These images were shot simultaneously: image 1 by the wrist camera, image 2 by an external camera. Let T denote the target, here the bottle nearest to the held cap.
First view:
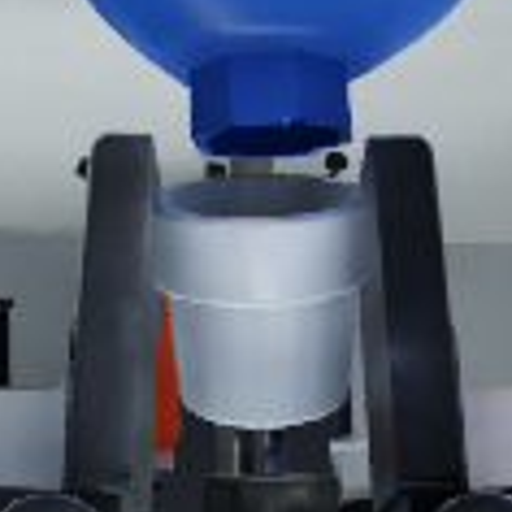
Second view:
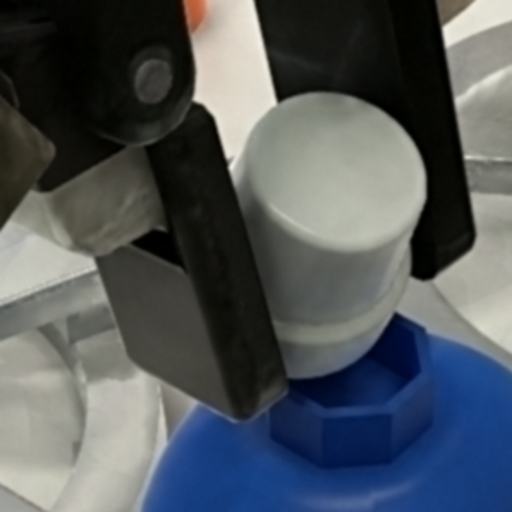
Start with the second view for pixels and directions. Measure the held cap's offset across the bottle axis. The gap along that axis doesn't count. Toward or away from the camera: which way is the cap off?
Away from the camera
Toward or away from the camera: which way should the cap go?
Toward the camera
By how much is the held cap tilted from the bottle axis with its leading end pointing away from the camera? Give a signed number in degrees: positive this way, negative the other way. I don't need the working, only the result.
+16.9
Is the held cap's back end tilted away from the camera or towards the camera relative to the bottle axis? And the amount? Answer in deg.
towards, 16.9 degrees
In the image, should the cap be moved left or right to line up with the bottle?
Right
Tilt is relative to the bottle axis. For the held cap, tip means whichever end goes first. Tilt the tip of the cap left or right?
Right
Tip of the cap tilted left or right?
Left
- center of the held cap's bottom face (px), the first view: (258, 194)
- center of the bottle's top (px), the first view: (273, 141)
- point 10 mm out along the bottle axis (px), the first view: (277, 225)
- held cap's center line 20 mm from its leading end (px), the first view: (265, 366)
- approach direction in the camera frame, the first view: [-0.05, -0.96, 0.28]
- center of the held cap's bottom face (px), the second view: (281, 280)
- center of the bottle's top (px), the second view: (347, 356)
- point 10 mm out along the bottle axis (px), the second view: (347, 291)
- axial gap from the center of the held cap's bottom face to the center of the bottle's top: 0.78 cm
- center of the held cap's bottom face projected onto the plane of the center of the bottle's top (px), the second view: (282, 330)
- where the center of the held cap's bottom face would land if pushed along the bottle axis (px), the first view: (255, 125)
